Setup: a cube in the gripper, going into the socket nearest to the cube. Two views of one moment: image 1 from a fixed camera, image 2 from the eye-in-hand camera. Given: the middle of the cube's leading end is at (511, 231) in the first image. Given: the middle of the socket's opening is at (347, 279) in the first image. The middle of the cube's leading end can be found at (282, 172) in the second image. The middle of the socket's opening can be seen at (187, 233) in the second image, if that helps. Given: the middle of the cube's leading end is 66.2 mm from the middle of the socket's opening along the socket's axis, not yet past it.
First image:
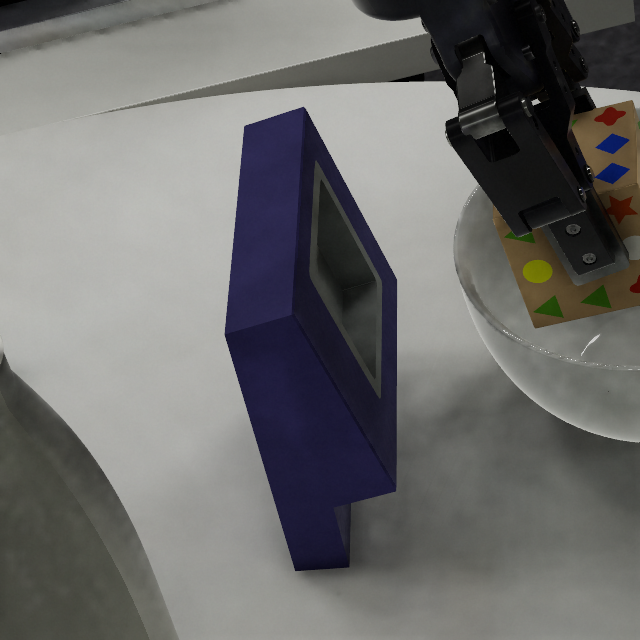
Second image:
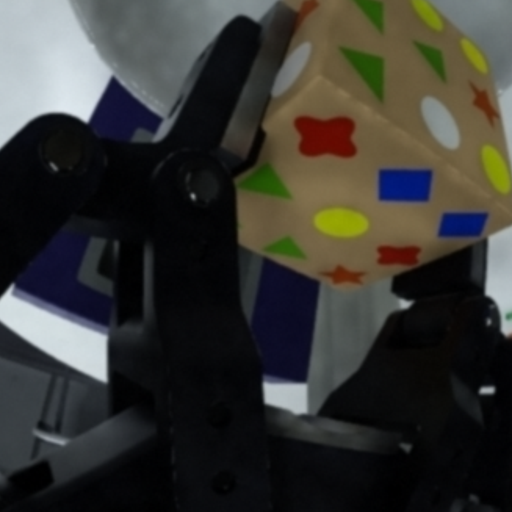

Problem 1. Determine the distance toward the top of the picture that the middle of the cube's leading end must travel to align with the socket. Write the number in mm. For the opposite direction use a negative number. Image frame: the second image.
+0.1
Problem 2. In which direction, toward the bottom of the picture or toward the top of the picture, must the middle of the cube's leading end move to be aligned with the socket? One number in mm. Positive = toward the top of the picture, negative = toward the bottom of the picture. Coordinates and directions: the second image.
+0.1
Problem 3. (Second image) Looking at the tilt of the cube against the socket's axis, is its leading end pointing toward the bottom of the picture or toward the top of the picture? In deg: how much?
down, 3°
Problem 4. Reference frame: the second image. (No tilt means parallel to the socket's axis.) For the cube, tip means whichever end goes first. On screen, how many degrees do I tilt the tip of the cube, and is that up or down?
3°, up
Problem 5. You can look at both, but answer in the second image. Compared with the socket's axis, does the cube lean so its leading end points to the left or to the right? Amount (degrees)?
left, 1°
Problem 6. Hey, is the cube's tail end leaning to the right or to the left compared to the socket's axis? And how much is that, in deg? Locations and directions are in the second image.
right, 1°
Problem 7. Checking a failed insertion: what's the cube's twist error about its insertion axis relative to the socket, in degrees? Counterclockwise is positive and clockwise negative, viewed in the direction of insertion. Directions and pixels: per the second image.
-4°
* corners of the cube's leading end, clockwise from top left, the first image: (490, 133), (530, 242), (532, 330), (491, 219)
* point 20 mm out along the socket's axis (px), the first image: (396, 264)
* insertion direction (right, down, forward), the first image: [-0.92, 0.27, 0.29]
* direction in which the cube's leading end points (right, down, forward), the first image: [-0.94, 0.22, 0.26]
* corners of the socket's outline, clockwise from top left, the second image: (144, 142), (263, 199), (237, 325), (94, 273)
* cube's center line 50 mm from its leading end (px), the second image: (416, 70)
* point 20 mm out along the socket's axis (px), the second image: (209, 219)
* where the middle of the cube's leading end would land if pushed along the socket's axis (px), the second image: (189, 234)
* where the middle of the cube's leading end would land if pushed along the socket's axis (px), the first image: (347, 280)
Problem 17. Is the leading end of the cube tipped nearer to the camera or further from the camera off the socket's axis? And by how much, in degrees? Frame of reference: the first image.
nearer, 2°
